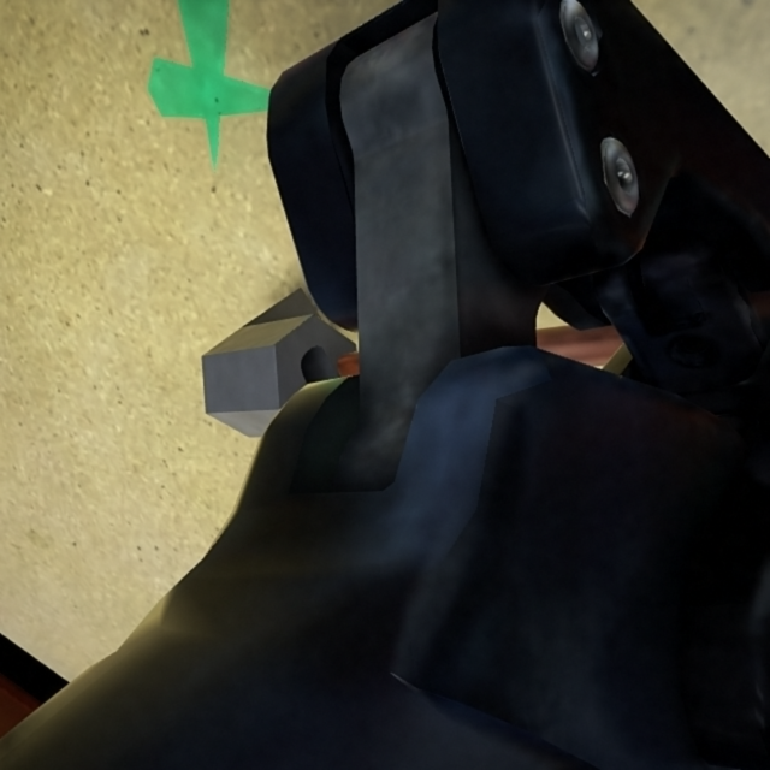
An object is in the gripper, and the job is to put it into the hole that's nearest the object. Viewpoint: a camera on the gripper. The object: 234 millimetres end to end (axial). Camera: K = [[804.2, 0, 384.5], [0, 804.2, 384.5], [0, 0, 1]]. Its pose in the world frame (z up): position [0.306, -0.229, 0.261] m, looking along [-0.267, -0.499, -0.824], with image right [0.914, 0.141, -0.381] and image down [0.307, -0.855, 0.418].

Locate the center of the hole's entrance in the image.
[319, 375]
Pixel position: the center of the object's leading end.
[342, 372]
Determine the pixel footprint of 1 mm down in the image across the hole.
3.3
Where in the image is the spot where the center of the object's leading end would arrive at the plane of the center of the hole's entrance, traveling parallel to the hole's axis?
[336, 373]
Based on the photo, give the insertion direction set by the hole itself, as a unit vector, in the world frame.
[-0.81, -0.50, -0.31]
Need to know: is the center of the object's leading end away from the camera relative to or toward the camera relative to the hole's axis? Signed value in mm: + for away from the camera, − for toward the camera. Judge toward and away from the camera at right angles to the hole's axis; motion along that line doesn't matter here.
7.0
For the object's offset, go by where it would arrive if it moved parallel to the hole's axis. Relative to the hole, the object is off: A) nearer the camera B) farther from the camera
B
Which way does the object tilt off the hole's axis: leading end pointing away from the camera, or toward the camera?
away
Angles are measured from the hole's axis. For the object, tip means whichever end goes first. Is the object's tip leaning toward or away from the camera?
It's leaning away from the camera.
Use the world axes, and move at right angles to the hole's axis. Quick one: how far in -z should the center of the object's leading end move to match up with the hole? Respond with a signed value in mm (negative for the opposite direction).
-6.2
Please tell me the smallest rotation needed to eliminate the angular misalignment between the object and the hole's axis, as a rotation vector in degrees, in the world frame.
[-2, 5, -2]
